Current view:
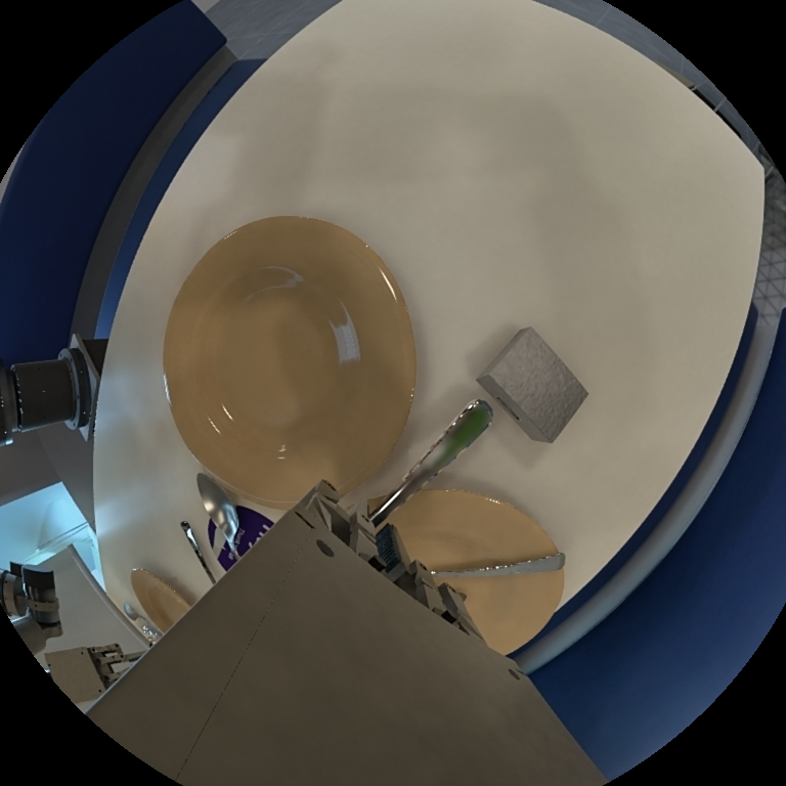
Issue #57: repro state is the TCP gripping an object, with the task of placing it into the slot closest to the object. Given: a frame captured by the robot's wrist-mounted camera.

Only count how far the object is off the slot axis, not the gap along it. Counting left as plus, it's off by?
11.1 mm

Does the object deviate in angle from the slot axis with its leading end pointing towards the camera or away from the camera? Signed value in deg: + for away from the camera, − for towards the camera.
1

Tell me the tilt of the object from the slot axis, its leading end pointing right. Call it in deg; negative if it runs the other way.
1

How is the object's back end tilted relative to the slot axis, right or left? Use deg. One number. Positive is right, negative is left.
-1

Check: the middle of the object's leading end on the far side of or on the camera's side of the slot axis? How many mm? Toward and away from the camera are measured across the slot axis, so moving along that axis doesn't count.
Unclear from this view: probably between 10.0 mm to the camera's side and 0.0 mm. I'd look again from closer, or from another side.

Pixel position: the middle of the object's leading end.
(488, 404)

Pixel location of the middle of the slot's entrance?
(508, 408)

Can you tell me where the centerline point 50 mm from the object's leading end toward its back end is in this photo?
(430, 465)

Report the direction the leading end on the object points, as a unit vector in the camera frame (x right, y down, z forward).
[0.71, -0.70, 0.07]

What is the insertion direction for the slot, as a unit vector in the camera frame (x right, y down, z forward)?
[0.70, -0.71, 0.07]

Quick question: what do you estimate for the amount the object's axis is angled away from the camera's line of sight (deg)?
75°

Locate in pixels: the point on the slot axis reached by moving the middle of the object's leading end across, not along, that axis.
(500, 418)

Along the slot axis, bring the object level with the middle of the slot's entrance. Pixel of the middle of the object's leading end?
(496, 395)

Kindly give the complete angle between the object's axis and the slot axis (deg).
1°
